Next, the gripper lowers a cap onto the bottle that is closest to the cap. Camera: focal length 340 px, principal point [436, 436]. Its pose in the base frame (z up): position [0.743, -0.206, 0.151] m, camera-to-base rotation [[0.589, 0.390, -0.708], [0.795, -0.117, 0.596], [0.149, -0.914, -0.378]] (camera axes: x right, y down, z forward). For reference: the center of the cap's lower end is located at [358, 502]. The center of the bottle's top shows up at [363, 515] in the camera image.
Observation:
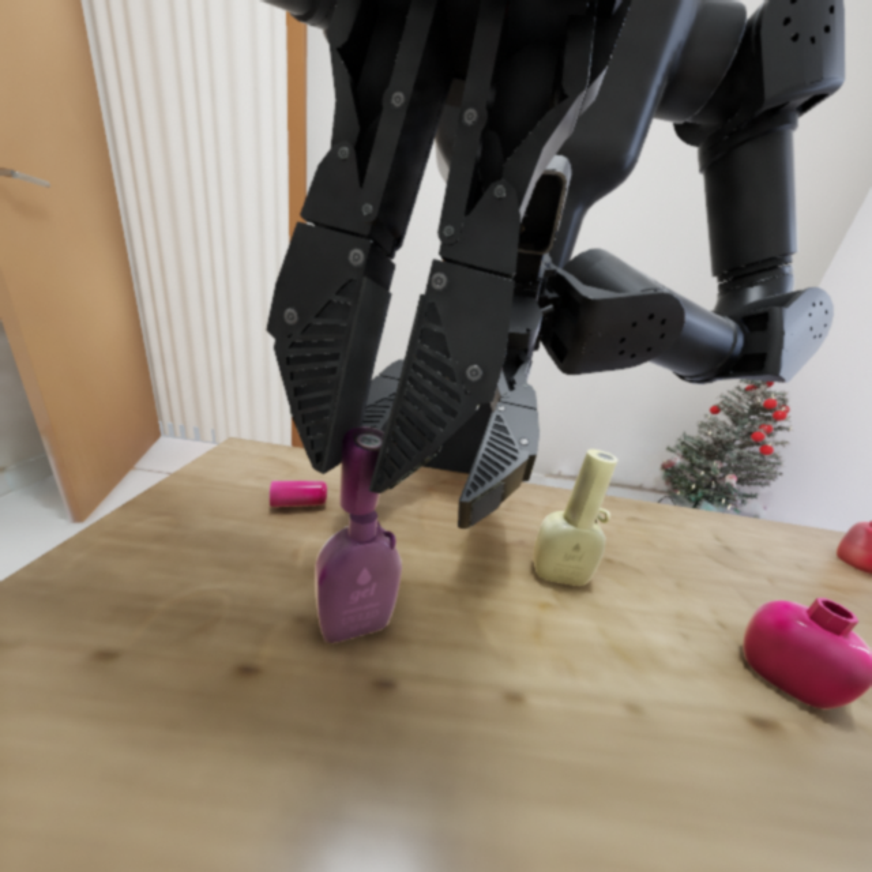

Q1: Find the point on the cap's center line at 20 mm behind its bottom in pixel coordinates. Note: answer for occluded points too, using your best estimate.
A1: [364, 463]
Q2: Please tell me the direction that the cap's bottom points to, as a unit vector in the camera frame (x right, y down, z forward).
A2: [-0.22, 0.84, 0.50]
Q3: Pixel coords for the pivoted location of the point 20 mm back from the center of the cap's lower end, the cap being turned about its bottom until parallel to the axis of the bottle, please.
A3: [361, 458]
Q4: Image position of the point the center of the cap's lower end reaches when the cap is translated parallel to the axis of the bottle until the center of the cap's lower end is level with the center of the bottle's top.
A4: [357, 514]
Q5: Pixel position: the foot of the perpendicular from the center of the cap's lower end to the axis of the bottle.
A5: [364, 503]
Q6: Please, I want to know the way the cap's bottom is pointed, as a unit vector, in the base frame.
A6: [-0.16, 0.02, -0.99]
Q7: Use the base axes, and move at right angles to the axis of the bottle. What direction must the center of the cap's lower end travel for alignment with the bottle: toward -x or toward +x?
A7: +x
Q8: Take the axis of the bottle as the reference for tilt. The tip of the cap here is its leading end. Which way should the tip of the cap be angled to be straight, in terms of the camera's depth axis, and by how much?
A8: Toward the camera, 8°
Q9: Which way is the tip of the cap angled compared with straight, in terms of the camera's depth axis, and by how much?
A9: Away from the camera, 8°
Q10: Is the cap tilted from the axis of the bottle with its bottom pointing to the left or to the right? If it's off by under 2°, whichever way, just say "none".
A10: Left
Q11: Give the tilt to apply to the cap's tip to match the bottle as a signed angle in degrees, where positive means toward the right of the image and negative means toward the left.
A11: +3°
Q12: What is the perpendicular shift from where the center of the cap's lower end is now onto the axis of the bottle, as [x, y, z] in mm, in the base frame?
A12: [1.8, 1.9, 0.0]
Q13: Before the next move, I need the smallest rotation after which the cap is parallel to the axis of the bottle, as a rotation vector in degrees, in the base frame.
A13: [-1, -9, 0]
